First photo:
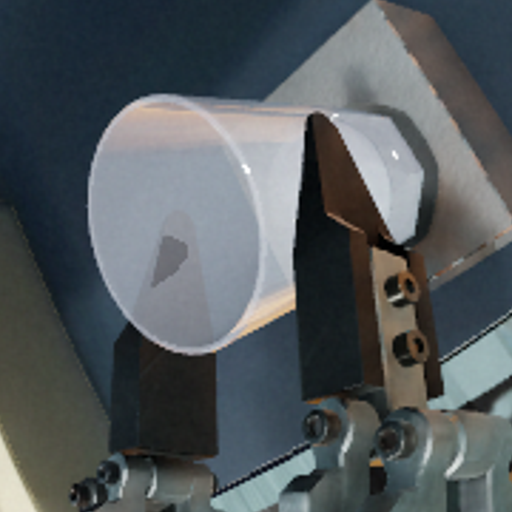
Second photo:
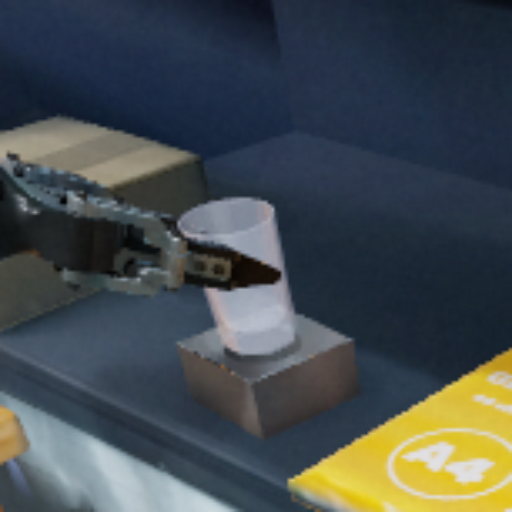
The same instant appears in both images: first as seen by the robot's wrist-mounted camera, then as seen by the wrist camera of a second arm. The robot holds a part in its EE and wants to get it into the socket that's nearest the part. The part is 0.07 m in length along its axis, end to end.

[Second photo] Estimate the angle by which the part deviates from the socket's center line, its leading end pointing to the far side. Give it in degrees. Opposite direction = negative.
1
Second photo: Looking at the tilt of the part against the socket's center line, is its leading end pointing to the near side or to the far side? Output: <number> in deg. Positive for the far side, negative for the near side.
1
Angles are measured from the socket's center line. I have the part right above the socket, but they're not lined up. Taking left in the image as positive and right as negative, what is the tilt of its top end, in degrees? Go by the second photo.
4°
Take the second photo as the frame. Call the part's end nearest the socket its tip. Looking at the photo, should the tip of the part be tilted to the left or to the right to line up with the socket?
To the left.
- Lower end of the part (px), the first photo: (358, 184)
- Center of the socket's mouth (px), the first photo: (364, 184)
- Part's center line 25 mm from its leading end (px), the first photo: (303, 197)
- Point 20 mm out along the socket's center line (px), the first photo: (322, 188)
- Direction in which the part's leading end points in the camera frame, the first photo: [0.65, -0.01, 0.76]
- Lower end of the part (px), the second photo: (262, 339)
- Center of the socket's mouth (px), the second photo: (263, 345)
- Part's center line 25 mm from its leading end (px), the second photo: (249, 298)
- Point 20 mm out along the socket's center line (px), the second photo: (256, 311)
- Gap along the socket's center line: 3.5 mm
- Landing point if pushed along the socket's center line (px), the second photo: (263, 345)
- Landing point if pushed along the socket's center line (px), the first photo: (365, 183)
